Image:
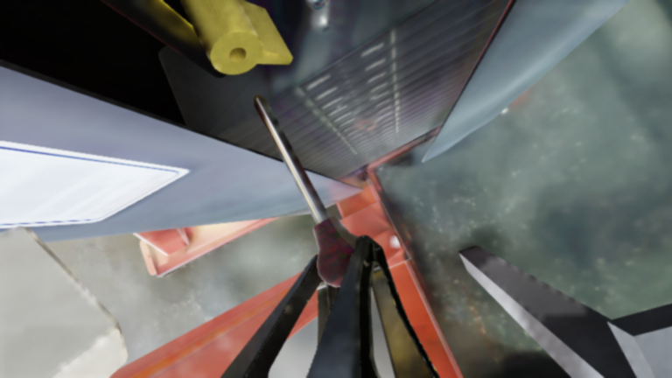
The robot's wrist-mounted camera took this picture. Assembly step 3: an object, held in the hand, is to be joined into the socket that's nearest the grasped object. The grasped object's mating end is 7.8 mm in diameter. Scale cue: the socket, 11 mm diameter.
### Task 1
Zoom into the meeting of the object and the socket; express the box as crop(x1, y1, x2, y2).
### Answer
crop(170, 30, 290, 150)
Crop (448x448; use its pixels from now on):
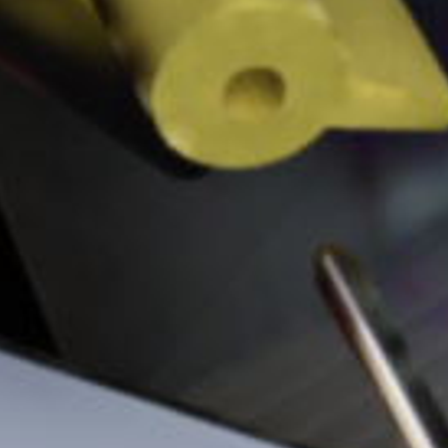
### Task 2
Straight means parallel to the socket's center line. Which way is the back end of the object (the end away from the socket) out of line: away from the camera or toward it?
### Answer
Toward it
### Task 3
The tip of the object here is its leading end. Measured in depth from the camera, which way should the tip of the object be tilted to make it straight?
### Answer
Toward the camera
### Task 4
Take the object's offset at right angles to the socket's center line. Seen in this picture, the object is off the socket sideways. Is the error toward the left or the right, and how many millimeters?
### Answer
Toward the left, 1.5 mm
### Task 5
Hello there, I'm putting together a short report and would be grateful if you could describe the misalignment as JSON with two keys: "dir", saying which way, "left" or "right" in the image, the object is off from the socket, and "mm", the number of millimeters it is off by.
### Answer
{"dir": "left", "mm": 1.5}
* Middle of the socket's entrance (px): (254, 94)
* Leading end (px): (326, 252)
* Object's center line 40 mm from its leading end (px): (430, 444)
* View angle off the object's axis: 49°
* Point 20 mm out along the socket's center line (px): (304, 188)
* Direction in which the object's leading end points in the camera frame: [-0.48, -0.83, 0.28]
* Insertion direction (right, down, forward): [-0.47, -0.87, 0.16]
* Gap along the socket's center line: 31.6 mm
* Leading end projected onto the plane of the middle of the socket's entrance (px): (247, 101)
